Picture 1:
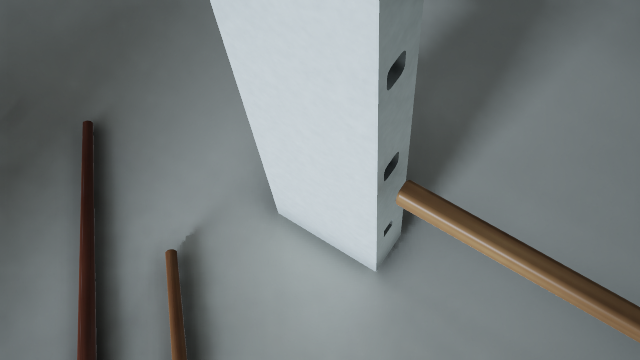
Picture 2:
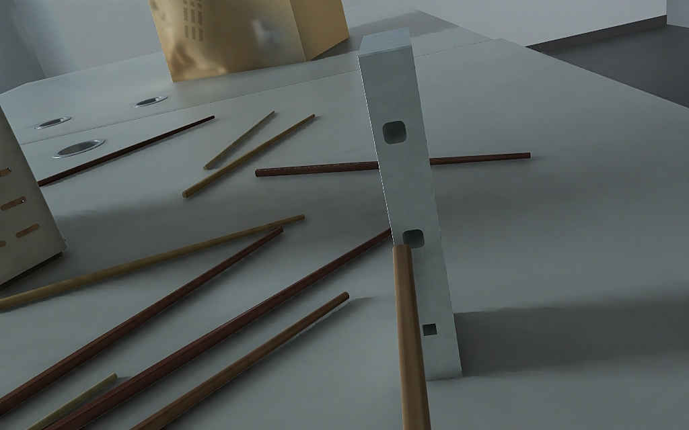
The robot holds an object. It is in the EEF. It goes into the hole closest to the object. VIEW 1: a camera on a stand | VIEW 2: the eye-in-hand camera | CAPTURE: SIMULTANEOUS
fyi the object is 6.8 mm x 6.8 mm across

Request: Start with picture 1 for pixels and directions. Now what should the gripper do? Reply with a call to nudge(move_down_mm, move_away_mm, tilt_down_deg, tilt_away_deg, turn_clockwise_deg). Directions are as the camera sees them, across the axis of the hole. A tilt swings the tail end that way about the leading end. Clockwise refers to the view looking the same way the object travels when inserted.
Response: nudge(-4.6, 1.0, -1, -4, -2)
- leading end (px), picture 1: (400, 190)
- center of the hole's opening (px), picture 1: (391, 166)
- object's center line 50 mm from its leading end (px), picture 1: (571, 286)
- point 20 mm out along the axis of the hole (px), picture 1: (455, 200)
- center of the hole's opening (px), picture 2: (413, 239)
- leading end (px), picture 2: (402, 251)
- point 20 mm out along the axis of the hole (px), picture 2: (415, 266)
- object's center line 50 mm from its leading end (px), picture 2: (410, 343)
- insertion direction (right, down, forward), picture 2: [0.08, -0.43, 0.90]
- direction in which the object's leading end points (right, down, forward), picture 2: [0.04, -0.49, 0.87]
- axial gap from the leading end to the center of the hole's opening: 5.9 mm
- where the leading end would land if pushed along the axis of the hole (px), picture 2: (401, 243)
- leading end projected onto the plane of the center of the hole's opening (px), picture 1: (382, 180)
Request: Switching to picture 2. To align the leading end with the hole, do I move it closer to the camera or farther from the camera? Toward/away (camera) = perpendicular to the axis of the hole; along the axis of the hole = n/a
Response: closer
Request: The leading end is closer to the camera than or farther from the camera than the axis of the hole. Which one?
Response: farther
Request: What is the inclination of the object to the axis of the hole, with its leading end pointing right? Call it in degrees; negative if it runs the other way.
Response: -2
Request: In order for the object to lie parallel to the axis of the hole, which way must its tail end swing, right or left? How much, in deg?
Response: left, 2 degrees
